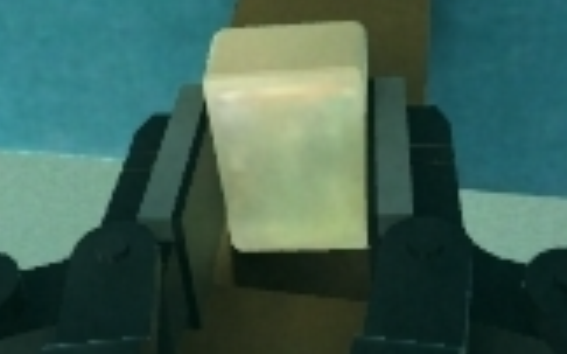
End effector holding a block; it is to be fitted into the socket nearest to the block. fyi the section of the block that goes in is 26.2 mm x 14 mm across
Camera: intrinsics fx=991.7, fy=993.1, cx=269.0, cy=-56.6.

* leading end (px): (304, 225)
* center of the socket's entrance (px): (295, 253)
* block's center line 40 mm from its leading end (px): (282, 60)
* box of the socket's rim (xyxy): [210, 208, 376, 303]
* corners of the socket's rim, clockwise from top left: (227, 208), (376, 225), (370, 303), (210, 283)
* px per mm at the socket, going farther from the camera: 4.6
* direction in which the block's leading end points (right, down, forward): [0.11, 0.83, 0.54]
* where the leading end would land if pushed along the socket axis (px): (304, 232)
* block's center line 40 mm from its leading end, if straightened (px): (303, 72)
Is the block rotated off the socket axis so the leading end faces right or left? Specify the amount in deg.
right, 5°
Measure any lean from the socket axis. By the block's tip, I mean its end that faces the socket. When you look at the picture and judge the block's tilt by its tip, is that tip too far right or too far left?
The tip is too far right.
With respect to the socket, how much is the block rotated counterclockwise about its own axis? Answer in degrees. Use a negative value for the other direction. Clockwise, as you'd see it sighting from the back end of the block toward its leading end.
4
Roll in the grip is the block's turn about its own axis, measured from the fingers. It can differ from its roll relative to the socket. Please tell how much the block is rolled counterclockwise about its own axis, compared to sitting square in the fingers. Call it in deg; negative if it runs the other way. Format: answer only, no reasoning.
0
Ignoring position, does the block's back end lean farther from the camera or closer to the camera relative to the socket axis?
farther
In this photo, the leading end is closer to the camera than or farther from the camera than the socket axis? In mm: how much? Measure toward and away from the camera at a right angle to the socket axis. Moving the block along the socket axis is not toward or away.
farther, 5 mm
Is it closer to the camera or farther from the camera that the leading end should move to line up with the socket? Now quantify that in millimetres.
closer, 5 mm
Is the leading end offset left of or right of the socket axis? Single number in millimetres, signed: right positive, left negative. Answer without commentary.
2
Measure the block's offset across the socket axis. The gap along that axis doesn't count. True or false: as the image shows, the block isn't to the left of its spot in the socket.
True
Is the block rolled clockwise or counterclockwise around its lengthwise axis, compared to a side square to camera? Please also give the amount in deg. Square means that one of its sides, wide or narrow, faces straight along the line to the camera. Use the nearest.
clockwise, 9°
